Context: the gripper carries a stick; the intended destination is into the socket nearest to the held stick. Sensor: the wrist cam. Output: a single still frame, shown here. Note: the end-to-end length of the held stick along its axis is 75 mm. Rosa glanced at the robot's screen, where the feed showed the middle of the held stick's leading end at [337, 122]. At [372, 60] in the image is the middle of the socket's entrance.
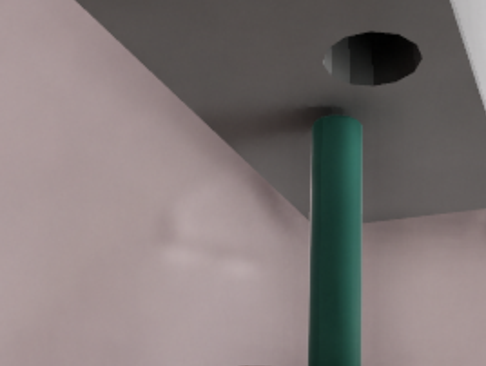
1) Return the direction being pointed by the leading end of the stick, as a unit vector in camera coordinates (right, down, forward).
[0.02, -0.98, 0.22]

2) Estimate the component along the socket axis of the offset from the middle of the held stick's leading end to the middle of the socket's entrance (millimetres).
1.1

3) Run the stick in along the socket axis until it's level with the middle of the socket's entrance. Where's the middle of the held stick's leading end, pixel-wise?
[337, 113]

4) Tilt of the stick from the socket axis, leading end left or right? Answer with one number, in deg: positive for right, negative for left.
1

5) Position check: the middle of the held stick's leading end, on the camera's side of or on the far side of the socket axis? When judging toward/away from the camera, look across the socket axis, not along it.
far side

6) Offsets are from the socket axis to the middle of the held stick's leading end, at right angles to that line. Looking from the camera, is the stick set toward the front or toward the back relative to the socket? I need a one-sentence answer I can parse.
It is set toward the back.

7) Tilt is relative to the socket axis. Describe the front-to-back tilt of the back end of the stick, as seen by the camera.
Leaning away from the camera

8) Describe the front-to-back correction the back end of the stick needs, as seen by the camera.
Leaning toward the camera

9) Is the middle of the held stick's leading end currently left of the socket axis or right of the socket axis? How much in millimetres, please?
3.3 mm left
